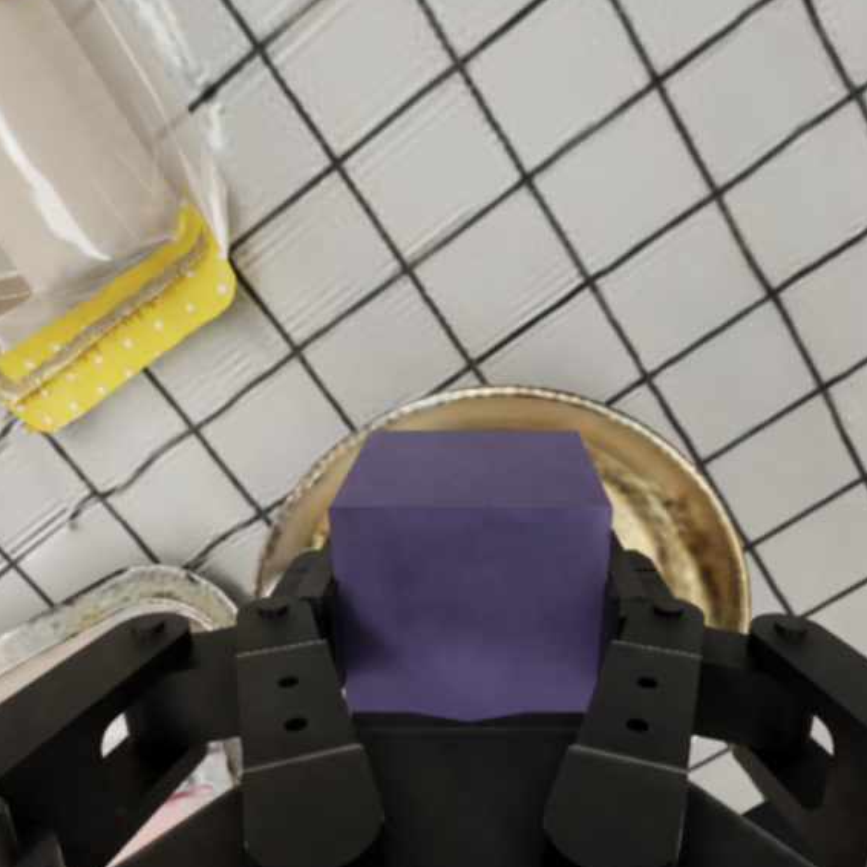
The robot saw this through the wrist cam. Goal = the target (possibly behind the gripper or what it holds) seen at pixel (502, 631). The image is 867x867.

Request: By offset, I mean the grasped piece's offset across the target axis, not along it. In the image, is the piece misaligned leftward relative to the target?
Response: Yes
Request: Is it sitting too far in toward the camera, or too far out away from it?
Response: Too far in toward the camera
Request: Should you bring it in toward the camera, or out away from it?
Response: Out away from it
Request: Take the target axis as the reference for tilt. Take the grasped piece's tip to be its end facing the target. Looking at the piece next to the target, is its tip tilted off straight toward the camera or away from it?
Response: Its tip is tilted off toward the camera.
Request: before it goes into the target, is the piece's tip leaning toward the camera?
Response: yes
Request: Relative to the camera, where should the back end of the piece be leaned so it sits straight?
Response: Toward the camera
